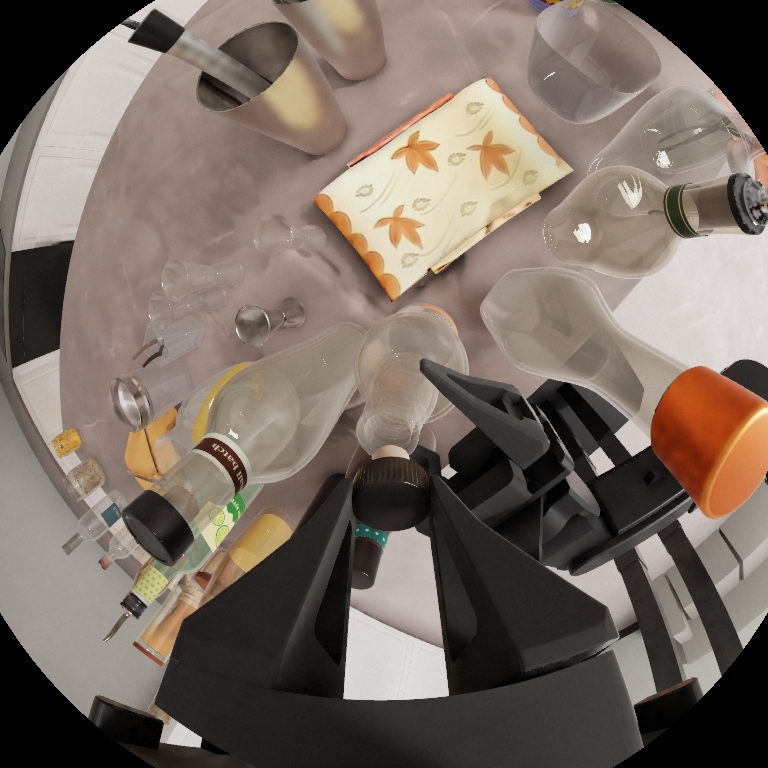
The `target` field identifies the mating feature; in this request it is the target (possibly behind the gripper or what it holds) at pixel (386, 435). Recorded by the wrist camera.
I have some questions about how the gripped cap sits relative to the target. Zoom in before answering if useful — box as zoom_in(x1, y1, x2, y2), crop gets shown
zoom_in(330, 370, 480, 520)
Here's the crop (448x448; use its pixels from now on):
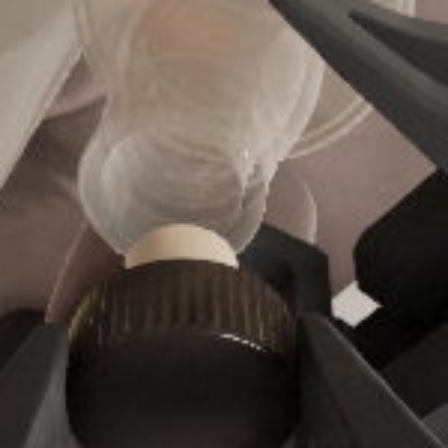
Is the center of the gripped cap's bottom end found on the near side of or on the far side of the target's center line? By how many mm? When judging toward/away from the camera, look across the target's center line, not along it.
near side, 2 mm
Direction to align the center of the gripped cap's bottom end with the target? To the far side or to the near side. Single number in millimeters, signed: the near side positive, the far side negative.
-2
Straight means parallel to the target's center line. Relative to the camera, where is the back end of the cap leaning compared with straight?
Away from the camera
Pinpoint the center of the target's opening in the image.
[168, 195]
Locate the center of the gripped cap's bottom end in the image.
[180, 264]
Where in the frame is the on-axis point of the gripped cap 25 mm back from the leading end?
[183, 401]
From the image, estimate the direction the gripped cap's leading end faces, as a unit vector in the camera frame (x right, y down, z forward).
[0.00, -0.44, 0.90]
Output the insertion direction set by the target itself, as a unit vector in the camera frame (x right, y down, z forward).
[0.19, -0.35, 0.92]
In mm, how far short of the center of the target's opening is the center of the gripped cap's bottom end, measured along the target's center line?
19 mm
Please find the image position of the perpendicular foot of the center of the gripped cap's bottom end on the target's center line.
[143, 264]
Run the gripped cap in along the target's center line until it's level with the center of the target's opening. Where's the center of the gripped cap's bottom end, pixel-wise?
[202, 194]
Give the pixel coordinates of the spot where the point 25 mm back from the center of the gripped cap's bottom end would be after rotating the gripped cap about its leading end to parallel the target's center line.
[142, 384]
